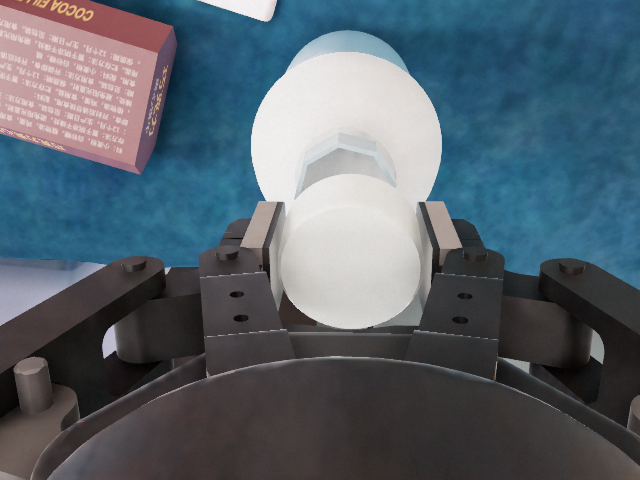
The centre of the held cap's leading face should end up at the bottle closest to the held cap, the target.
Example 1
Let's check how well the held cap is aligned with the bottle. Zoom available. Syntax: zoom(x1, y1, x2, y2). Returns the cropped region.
zoom(230, 70, 490, 330)
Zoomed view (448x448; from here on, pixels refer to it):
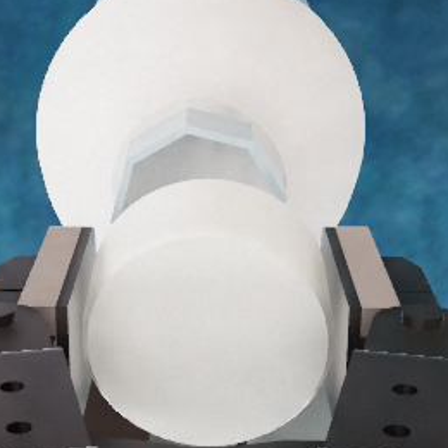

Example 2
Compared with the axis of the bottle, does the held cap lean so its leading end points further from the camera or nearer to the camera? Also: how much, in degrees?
Nearer, 6°

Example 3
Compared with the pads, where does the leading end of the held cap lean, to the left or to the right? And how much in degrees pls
Right, 1°

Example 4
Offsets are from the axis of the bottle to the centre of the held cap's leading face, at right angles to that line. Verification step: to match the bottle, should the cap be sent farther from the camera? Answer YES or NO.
NO

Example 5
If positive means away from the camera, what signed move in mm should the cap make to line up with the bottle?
-4.1 mm
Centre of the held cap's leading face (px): (208, 288)
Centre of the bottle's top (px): (198, 211)
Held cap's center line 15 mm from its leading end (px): (207, 336)
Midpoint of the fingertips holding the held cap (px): (207, 299)
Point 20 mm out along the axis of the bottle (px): (197, 248)
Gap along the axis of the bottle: 26.5 mm
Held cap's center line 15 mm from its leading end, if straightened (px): (209, 325)
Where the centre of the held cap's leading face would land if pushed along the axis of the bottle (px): (208, 233)
